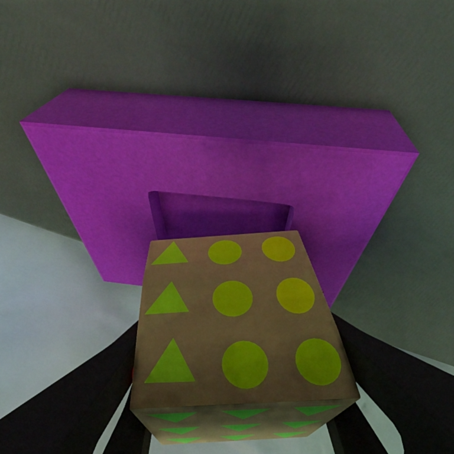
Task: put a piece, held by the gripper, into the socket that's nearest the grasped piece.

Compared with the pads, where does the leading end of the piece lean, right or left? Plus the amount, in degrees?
0°

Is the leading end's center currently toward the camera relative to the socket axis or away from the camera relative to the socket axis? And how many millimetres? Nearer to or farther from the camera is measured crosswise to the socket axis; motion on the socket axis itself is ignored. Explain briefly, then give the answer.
Leading end at (228, 277), socket at (219, 246)
Gap along the axis ≈ 15.7 mm
Pushed straight in, it lands at (232, 250)
Its miss has a component of 2.1 px away from the camera
Scale that way ≈ 1.31 px/mm
Offset = 2.1 / 1.31 = 1.6 mm
Answer: 1.6 mm away

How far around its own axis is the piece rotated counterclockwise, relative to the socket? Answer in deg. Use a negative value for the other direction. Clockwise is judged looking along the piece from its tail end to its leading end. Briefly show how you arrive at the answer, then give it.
Across its leading end, its midline runs from (165, 281) to (290, 272)
Matched to the socket, that would run from (165, 279) to (290, 275)
So it's rolled about 4° counterclockwise
Answer: 4

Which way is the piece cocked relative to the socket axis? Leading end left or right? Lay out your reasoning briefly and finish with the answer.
Leading end at (228, 277)
50 mm back along its center line: (236, 405)
If it were straight, that would be at (209, 403)
The difference has a component of 26.2 px right
At about 3.05 px/mm, that's 26.2 / 3.05 = 8.6 mm
Its tail end leans asin(8.6 / 50) = 10° that way, so its leading end points left
Answer: Left

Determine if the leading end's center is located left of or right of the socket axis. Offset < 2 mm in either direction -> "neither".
Right

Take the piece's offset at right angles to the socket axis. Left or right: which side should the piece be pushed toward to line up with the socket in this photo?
left
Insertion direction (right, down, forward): [0.13, -0.70, 0.70]
